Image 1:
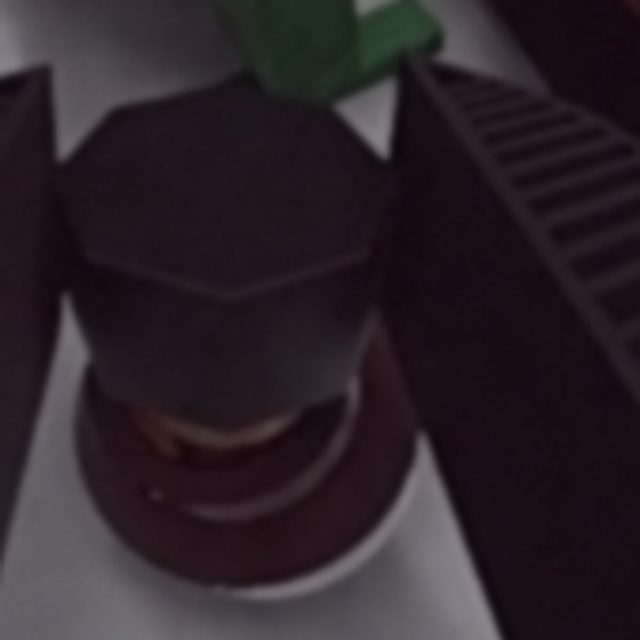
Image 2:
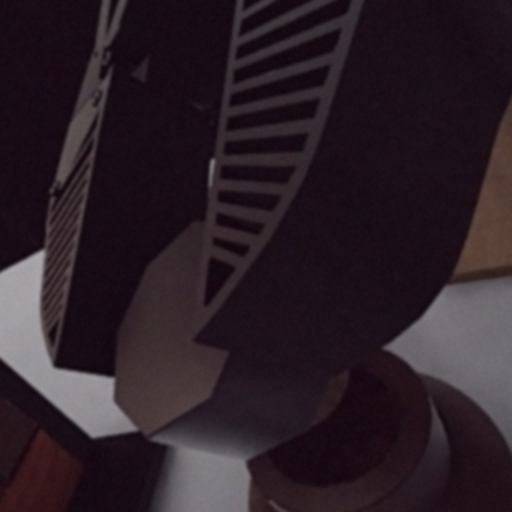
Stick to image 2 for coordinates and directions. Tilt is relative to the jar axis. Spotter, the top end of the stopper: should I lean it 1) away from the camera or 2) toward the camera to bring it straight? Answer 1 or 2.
1
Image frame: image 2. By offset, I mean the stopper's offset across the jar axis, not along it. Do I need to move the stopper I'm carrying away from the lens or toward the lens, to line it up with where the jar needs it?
I need to move it toward the lens.
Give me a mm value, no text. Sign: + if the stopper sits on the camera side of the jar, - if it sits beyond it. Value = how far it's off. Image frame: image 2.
-4
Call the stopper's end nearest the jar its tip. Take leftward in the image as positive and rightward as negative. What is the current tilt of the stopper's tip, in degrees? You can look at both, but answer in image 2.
-23°
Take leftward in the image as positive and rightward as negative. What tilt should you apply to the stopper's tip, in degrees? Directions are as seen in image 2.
23°
